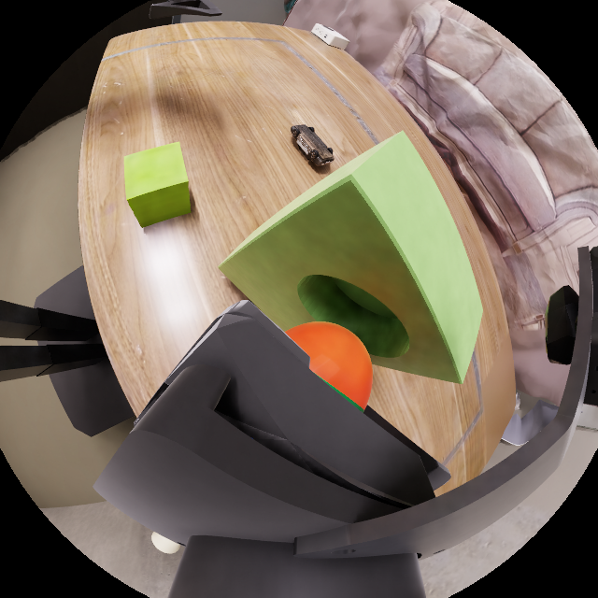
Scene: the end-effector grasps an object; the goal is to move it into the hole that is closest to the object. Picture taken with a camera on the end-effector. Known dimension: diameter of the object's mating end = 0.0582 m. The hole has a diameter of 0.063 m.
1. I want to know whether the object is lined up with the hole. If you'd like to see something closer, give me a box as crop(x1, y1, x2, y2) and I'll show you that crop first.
crop(260, 190, 450, 380)
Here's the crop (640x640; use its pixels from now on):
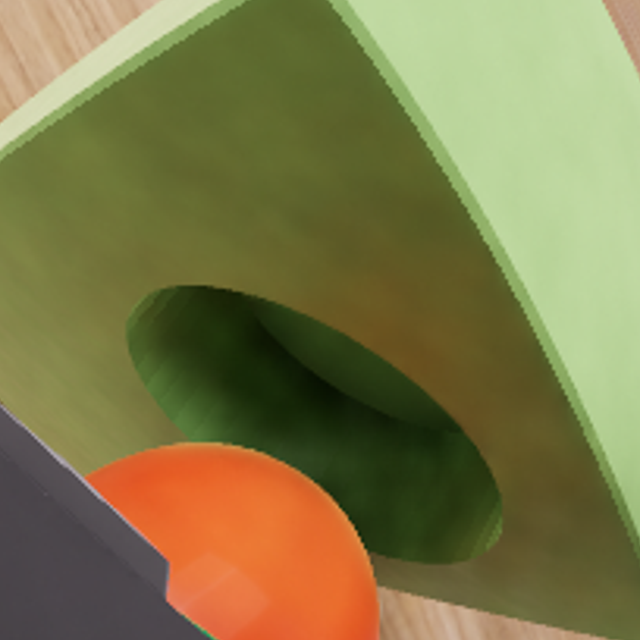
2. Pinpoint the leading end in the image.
(298, 481)
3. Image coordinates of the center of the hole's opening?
(302, 442)
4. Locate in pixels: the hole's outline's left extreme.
(125, 331)
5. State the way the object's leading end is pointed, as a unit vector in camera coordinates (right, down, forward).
[0.61, -0.74, 0.27]
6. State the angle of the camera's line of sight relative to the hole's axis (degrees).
66
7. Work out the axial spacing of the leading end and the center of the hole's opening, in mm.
1
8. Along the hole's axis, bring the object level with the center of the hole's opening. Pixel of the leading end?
(302, 476)
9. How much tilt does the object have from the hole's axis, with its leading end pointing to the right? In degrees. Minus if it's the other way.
2
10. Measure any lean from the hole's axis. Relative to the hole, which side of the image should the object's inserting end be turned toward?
Left
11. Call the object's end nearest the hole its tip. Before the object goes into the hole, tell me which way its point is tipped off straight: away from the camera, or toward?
Toward
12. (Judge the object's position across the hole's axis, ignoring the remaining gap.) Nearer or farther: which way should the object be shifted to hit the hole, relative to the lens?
Nearer
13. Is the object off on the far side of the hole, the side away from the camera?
Yes
